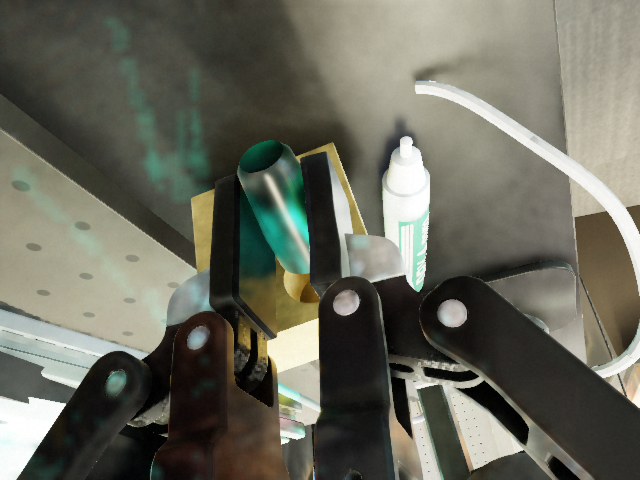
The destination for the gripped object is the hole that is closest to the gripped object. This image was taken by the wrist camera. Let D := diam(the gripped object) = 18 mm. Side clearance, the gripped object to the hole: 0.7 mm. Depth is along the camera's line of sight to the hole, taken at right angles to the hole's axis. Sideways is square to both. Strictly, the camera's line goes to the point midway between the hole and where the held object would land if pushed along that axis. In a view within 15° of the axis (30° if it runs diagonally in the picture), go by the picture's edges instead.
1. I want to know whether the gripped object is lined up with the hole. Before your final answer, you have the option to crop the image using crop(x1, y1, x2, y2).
crop(180, 90, 450, 360)
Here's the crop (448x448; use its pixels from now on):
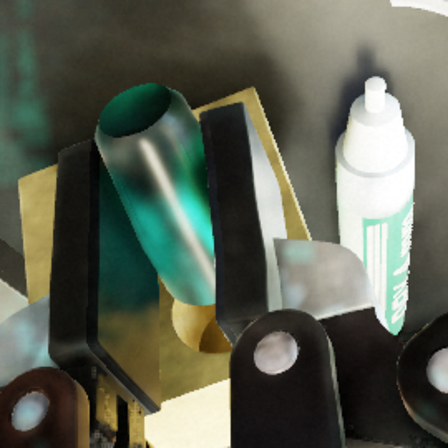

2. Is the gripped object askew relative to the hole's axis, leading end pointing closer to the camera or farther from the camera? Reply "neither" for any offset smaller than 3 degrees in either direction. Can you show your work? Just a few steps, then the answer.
If it were straight, the gripped object would be seen about 38° from end-on
It's seen about 45° from end-on
Its rear end leans 45 - 38 = 7° farther from the camera, so its leading end points closer to the camera
So: Closer

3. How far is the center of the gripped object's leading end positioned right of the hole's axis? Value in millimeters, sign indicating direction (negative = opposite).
2.1

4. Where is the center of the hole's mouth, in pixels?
(223, 304)

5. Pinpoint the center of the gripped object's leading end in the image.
(212, 262)

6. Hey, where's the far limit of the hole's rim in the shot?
(201, 267)

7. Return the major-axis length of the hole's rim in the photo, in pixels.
110 px

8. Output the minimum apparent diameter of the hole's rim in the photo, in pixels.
89 px

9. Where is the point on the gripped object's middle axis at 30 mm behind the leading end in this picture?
(140, 132)

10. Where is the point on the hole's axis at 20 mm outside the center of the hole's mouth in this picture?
(186, 242)

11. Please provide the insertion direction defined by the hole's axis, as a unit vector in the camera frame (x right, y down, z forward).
[0.29, 0.54, 0.79]

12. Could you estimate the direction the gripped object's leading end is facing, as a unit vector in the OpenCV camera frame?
[0.33, 0.63, 0.70]

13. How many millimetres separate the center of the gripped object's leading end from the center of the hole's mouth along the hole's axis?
10.0 mm

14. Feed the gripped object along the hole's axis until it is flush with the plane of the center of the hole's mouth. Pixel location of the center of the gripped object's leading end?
(229, 292)

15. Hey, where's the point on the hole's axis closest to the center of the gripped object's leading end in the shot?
(206, 275)

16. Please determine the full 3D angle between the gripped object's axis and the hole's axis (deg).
7 degrees

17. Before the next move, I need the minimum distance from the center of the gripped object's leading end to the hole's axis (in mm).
2.6 mm
